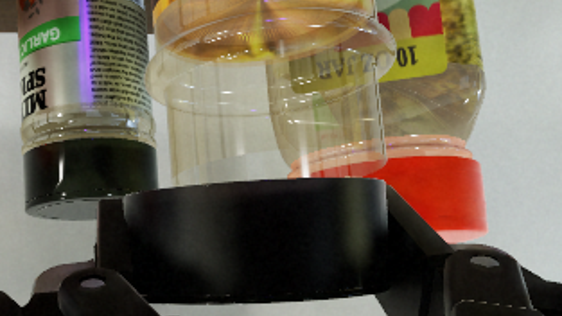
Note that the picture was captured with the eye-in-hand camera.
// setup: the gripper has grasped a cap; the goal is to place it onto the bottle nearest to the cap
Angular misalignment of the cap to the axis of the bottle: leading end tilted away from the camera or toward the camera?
toward

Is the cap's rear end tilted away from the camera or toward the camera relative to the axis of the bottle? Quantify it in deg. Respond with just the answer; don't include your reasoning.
away, 7 degrees

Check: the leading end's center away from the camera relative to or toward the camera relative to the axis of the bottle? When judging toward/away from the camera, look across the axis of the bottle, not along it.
toward

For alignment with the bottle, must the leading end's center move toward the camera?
no

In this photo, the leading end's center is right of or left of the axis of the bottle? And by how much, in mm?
left, 5.9 mm

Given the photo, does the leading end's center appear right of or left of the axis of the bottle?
left

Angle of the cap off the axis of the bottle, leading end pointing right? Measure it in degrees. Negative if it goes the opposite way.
2

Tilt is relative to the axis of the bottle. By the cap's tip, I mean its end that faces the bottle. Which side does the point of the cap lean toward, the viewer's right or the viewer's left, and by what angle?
The viewer's right, 2°
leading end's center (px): (250, 190)
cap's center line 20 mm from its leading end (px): (255, 282)
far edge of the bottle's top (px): (269, 118)
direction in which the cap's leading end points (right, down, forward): [-0.05, -1.00, 0.04]
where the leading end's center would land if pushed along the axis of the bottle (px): (240, 85)
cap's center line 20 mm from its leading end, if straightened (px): (258, 282)
